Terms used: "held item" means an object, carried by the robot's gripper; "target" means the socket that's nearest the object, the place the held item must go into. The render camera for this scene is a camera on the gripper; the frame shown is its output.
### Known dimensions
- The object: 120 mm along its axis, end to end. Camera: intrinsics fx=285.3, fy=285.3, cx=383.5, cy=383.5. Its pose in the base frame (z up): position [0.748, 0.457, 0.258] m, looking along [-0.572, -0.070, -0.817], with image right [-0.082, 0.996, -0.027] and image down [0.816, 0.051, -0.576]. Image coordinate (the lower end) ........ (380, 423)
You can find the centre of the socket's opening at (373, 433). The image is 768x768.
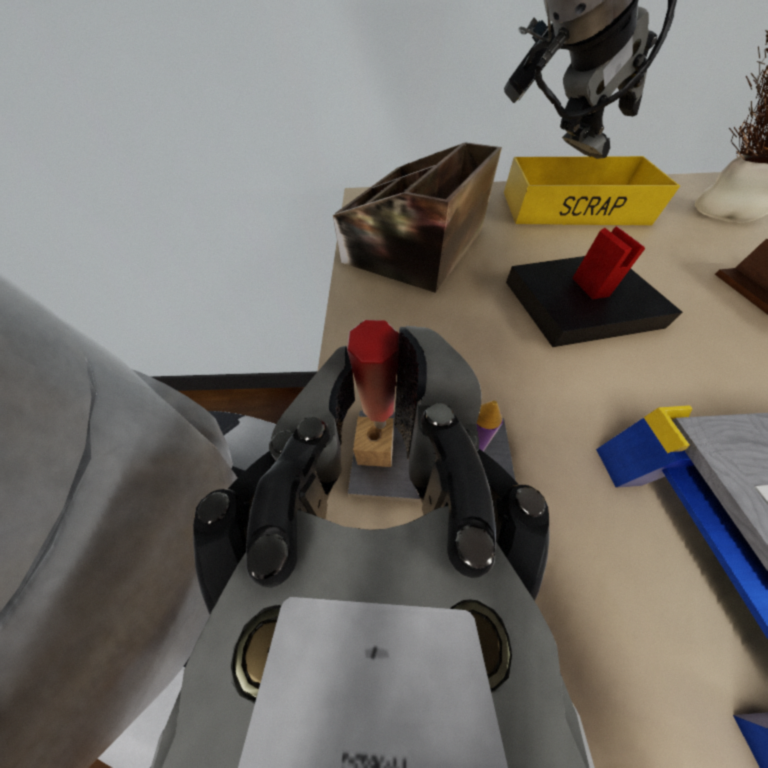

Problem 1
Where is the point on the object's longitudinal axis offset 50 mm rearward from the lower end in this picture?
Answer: (378, 402)
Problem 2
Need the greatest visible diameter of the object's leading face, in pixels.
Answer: 11 px
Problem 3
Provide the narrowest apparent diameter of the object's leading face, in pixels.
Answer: 11 px
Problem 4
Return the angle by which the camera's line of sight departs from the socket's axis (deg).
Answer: 25.6 deg
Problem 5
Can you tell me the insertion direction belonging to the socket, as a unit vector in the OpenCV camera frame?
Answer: [0.03, 0.58, 0.82]
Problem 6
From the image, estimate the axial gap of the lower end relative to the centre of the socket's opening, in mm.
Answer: 22 mm
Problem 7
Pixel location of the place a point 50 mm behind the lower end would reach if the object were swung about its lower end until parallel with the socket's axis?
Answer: (376, 384)
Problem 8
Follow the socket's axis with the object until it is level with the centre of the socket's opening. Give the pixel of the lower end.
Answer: (381, 436)
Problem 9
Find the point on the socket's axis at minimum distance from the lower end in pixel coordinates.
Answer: (372, 420)
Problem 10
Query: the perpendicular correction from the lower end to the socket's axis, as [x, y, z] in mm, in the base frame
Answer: [-2.1, -6.1, 0.0]
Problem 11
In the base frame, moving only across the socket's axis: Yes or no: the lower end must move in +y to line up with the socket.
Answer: no
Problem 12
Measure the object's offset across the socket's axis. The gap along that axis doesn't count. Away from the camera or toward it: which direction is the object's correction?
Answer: Away from the camera.
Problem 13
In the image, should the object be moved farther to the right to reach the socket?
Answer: No
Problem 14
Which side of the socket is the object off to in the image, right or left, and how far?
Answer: Right, 6 mm
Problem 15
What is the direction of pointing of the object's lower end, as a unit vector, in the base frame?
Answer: [-0.23, -0.04, -0.97]
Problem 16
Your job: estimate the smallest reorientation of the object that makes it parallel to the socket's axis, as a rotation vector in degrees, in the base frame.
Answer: [2, -13, 0]
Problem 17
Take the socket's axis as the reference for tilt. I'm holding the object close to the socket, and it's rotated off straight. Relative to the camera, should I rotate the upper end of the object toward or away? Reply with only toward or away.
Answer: away
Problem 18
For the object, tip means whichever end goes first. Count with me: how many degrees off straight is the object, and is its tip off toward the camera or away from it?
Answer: 13.3 degrees, away from the camera.
